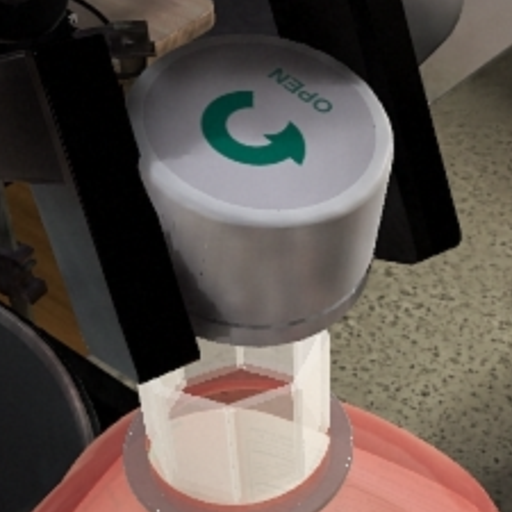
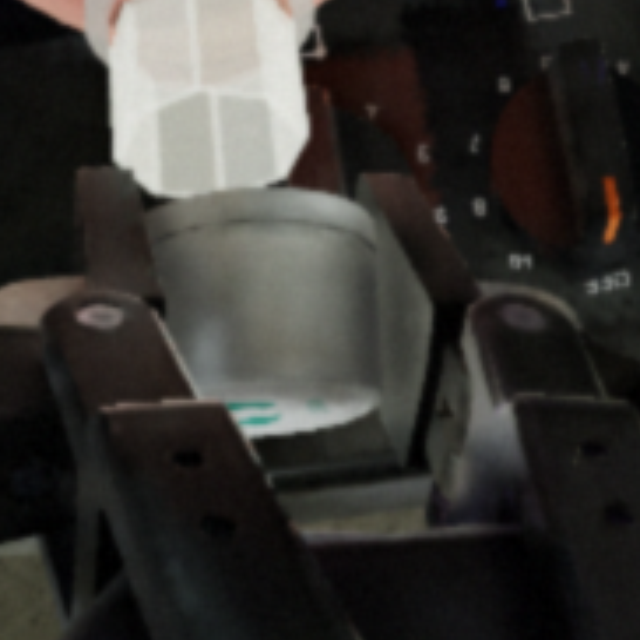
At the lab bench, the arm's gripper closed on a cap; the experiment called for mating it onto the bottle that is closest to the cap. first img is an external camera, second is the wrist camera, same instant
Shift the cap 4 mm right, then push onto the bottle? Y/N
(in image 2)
No. That move goes the wrong way. Tilt the cap's back end 11 degrees closer to the camera, pivoting on its leading end. Move the cap 4 mm left. Then guide it straight on.
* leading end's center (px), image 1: [248, 246]
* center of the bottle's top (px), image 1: [229, 337]
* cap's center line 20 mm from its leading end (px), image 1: [260, 139]
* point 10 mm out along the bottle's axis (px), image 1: [226, 284]
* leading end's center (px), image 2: [250, 232]
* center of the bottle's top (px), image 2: [209, 147]
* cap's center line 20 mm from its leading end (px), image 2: [259, 387]
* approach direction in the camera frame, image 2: [0.01, -0.83, 0.55]
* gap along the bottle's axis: 14 mm
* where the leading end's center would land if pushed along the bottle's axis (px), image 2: [241, 142]
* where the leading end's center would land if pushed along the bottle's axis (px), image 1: [252, 320]
